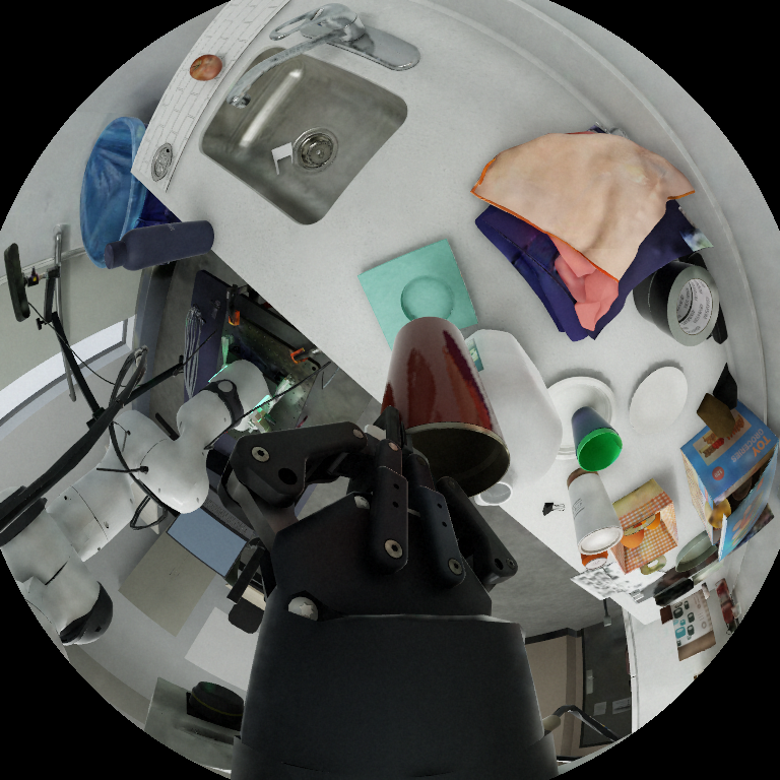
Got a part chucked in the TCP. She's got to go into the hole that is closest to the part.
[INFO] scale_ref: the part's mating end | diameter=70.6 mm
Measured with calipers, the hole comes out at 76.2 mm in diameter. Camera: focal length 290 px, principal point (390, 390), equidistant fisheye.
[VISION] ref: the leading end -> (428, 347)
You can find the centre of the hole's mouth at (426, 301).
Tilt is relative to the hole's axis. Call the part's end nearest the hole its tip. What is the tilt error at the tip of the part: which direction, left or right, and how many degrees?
Left, 11°
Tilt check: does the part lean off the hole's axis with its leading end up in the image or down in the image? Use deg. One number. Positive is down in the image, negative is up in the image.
-12
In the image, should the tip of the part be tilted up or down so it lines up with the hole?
down
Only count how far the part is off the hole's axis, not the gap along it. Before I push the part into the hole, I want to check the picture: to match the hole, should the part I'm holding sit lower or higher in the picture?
higher
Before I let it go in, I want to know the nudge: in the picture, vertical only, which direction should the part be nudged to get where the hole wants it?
Up
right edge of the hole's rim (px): (453, 304)
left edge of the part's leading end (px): (393, 347)
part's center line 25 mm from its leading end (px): (430, 362)
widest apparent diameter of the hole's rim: 53 px
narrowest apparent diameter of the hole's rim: 51 px
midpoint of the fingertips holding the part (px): (388, 422)
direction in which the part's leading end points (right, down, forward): [0.05, -0.66, 0.75]
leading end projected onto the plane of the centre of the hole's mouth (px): (440, 312)
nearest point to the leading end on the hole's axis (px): (408, 330)
